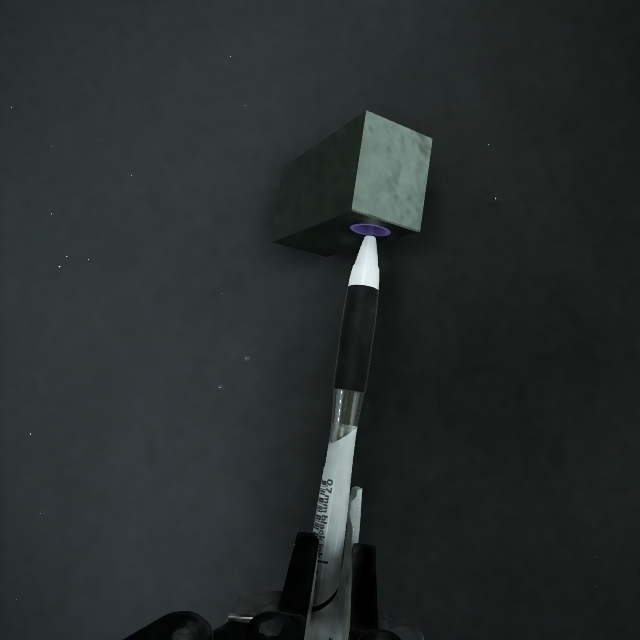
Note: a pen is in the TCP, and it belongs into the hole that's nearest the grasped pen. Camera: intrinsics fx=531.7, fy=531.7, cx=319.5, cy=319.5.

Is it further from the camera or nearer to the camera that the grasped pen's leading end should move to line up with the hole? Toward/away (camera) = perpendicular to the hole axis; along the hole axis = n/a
further
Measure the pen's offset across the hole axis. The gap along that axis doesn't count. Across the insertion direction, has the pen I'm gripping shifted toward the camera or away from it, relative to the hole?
It has shifted toward the camera.
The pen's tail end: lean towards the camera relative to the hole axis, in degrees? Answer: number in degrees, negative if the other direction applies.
5.4
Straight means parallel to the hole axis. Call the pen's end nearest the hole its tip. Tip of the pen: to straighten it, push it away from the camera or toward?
Toward
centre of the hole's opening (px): x=370, y=230
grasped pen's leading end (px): x=370, y=237
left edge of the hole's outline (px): x=353, y=228
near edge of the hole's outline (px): x=370, y=225
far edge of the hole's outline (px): x=369, y=234
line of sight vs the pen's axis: 69.3°
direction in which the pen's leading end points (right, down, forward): [0.15, -0.97, 0.19]
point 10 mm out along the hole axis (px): x=366, y=258
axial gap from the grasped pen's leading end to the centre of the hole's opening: 3.2 mm
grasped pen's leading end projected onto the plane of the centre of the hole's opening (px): x=371, y=228
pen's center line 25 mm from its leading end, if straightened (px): x=360, y=308
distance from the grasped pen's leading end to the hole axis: 2.3 mm
